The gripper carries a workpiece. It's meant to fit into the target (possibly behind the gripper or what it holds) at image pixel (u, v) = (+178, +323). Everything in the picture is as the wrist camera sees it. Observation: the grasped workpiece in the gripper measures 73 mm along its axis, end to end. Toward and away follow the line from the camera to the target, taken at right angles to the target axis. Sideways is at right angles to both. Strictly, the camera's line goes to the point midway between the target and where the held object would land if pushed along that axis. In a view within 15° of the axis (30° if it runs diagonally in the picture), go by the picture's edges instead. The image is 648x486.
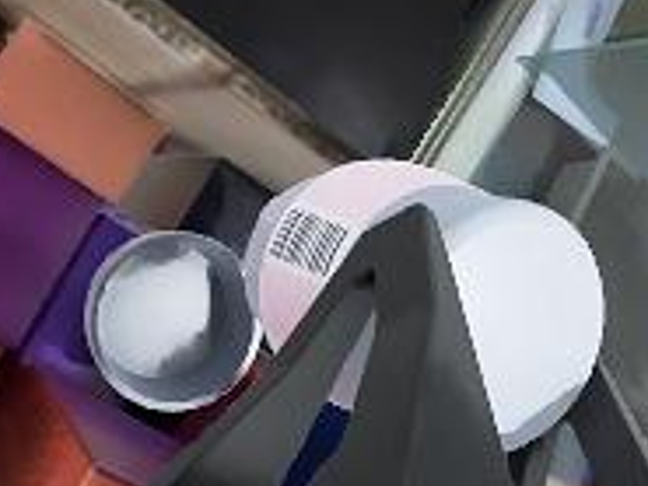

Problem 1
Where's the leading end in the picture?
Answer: [331, 265]

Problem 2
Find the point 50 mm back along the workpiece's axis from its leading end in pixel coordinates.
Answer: [440, 308]

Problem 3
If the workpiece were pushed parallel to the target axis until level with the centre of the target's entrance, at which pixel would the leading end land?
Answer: [259, 244]

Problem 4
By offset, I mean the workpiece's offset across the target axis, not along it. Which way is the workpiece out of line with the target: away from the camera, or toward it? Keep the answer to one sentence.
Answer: It is out of line away from the camera.

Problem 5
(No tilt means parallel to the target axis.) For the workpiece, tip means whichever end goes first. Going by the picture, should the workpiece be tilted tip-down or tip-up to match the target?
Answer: tip-down
